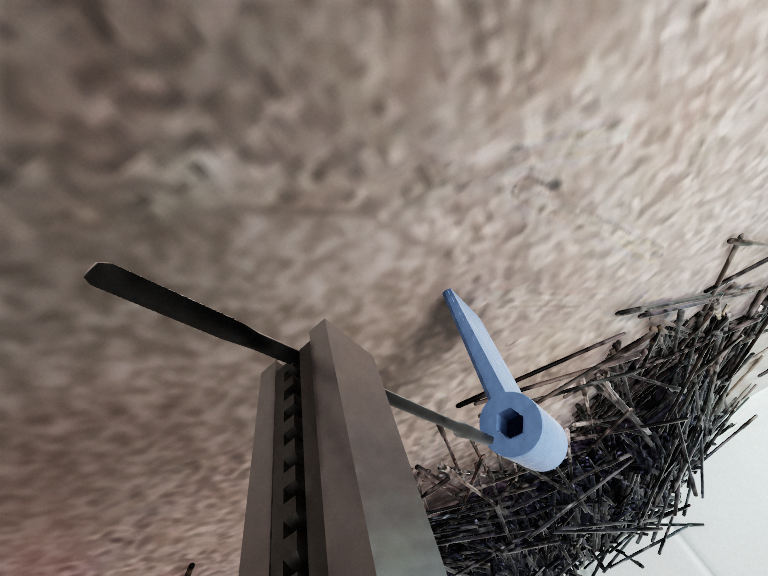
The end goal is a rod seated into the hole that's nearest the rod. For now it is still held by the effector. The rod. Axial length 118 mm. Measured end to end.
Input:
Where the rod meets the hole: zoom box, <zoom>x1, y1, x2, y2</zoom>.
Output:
<zoom>430, 370, 540, 480</zoom>
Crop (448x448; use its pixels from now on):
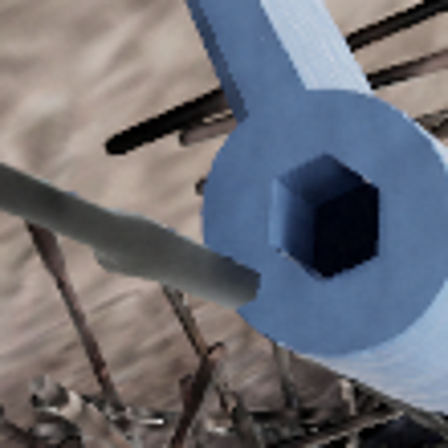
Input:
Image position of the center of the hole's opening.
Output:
(323,216)
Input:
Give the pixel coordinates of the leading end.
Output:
(244,289)
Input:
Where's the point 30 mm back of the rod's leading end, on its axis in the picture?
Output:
(73,215)
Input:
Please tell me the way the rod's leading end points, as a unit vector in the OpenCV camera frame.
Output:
[0.55, 0.42, 0.72]
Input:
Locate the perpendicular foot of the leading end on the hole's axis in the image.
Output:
(314,210)
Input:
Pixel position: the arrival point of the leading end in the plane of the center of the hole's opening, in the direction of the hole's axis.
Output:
(254,294)
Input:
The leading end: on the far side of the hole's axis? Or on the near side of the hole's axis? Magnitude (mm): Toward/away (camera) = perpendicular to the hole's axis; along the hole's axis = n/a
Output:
Far side, 2.2 mm
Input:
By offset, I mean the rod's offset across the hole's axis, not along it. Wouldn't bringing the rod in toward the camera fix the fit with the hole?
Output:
Yes
